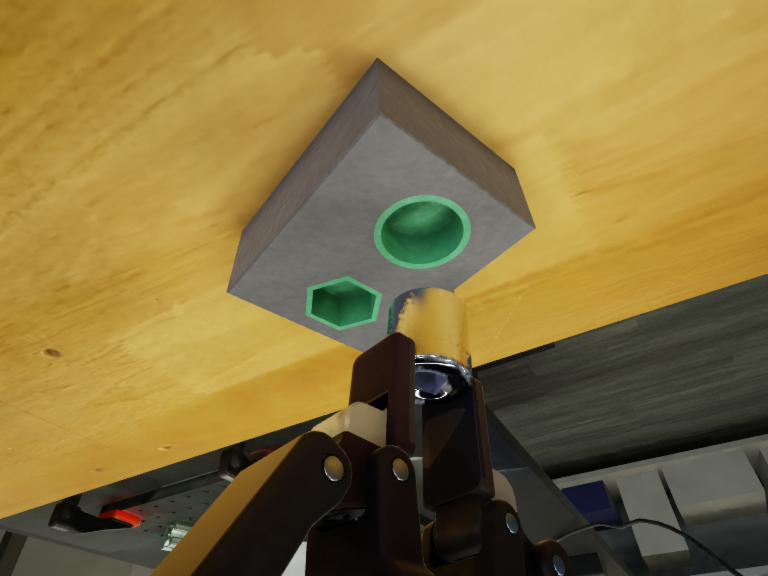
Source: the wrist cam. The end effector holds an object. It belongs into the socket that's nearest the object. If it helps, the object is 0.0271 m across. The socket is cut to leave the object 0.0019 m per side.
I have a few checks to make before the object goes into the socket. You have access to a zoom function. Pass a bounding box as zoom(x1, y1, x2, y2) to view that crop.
zoom(270, 170, 540, 440)
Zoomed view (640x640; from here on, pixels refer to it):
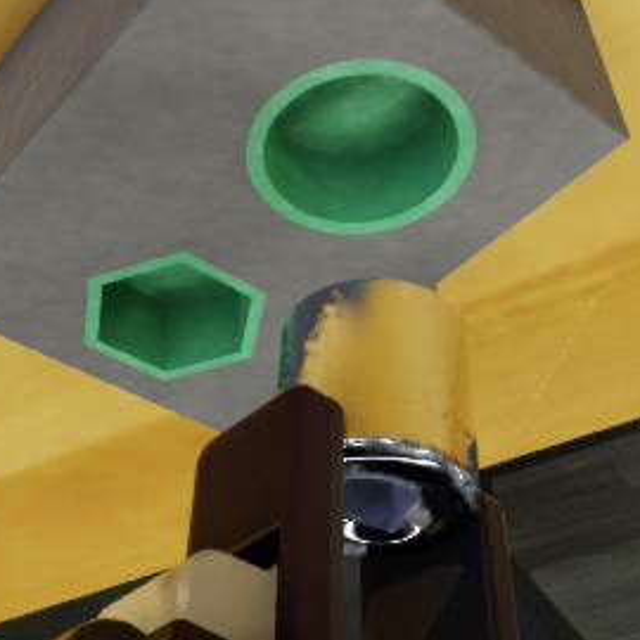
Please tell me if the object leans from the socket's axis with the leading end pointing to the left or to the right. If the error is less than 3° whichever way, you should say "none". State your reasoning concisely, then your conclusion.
Leading end at (376, 340)
20 mm back along its center line: (373, 456)
If it were straight, that would be at (389, 457)
The difference has a component of 15.5 px to the left
At about 7.59 px/mm, that's 15.5 / 7.59 = 2.0 mm
Its tail end leans asin(2.0 / 20) = 6° that way, so its leading end points to the right
Answer: right
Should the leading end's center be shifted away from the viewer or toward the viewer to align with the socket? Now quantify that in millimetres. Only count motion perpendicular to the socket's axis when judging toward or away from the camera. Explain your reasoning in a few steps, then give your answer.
Leading end at (376, 340), socket at (360, 153)
Gap along the axis ≈ 32.4 mm
Pushed straight in, it lands at (358, 187)
Its miss has a component of 33.3 px away from the viewer
Scale that way ≈ 4.63 px/mm
Offset = 33.3 / 4.63 = 7.2 mm
Answer: 7.2 mm toward
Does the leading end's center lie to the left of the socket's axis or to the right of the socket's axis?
left
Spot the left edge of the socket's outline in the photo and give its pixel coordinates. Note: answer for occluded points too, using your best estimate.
(263, 165)
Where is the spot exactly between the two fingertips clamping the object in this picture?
(349, 473)
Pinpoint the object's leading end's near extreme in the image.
(368, 276)
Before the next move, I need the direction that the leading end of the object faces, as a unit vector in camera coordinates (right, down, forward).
[0.08, -0.73, 0.68]
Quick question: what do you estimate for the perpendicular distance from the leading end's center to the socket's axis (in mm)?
7.3
